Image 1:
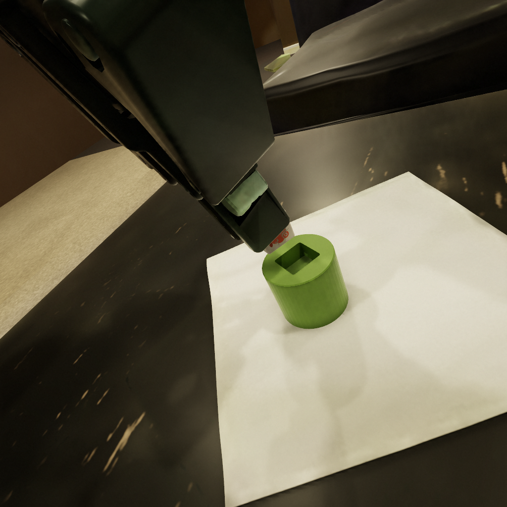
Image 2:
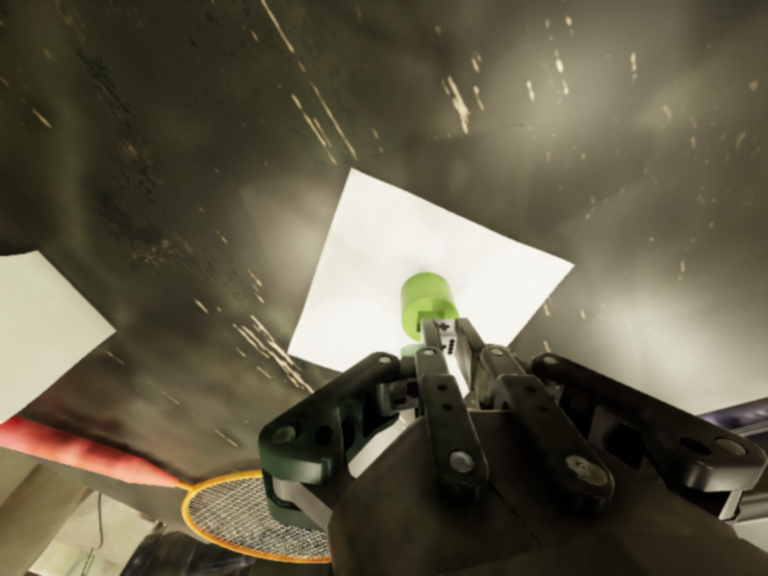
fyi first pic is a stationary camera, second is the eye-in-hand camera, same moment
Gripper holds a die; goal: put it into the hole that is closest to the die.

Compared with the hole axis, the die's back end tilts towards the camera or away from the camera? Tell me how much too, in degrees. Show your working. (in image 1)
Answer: Leading end at (274, 240)
10 mm back along its center line: (266, 223)
If it were straight, that would be at (266, 223)
The difference has a component of 0.1 px away from the camera
At about 1.13 px/mm, that's 0.1 / 1.13 = 0.1 mm
Its back end leans asin(0.1 / 10) = 1° that way, so its leading end points towards the camera
=> Away, 1 deg
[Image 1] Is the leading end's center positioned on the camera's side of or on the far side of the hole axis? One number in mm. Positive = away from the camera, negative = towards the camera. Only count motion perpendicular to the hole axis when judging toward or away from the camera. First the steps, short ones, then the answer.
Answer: Image 1: leading end at (274, 240), hole at (296, 257)
Image 2: leading end at (440, 328), hole at (430, 321)
Let g be the gap along the axis, d the offset away from image 1's camera, and s the offset to the right in image 1
s ≈ -6.8 mm
In image 1 it looks 11.8 mm out along the axis: 0.78 g + 0.63 d + 0.02 s = 11.8
In image 2 it looks 4.9 mm across the axis (right is positive): 0.82 d - 0.58 s = 4.9
Solving: g = 14.4 mm, d = 1.2 mm
=> 1.2
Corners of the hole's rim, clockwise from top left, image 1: (273, 261), (299, 241), (320, 254), (293, 275)
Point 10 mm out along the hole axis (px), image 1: (290, 242)
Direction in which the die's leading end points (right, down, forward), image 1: [0.38, 0.73, 0.57]
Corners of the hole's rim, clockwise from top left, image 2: (418, 310), (445, 311), (442, 332), (416, 332)
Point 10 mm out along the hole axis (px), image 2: (432, 331)
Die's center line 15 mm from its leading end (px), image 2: (443, 346)
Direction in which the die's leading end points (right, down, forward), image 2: [0.02, -0.51, 0.86]
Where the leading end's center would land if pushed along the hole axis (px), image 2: (437, 314)
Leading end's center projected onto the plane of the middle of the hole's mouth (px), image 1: (283, 261)
